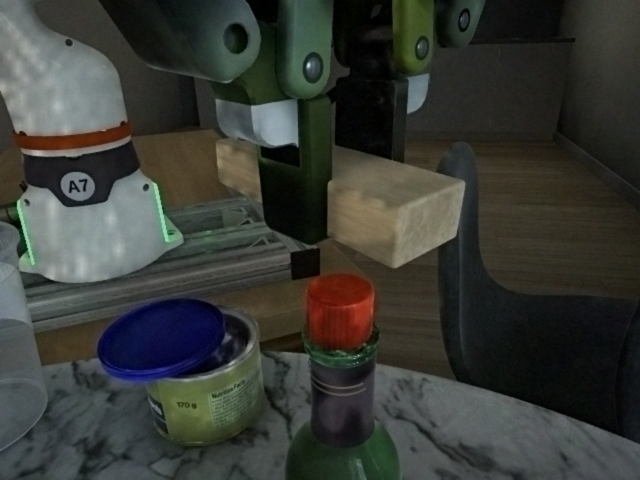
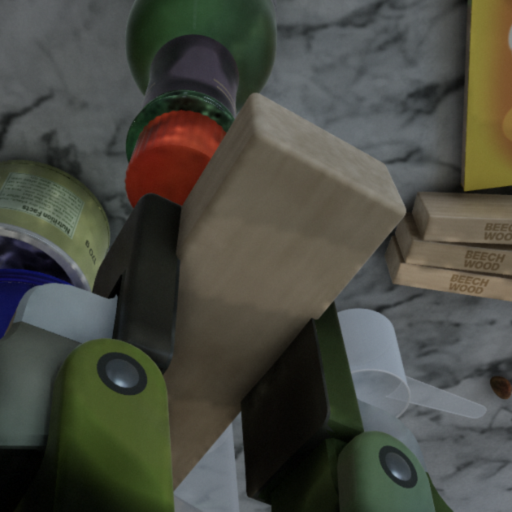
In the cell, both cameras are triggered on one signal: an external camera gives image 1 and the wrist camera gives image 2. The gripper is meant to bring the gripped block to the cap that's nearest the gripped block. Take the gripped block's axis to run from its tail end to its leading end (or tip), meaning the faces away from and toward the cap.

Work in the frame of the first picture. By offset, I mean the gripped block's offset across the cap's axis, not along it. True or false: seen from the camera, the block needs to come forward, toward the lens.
False
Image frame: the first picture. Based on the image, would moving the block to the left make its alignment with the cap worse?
Yes
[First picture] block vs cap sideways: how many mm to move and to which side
5.0 mm, right
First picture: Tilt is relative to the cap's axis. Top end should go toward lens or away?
away
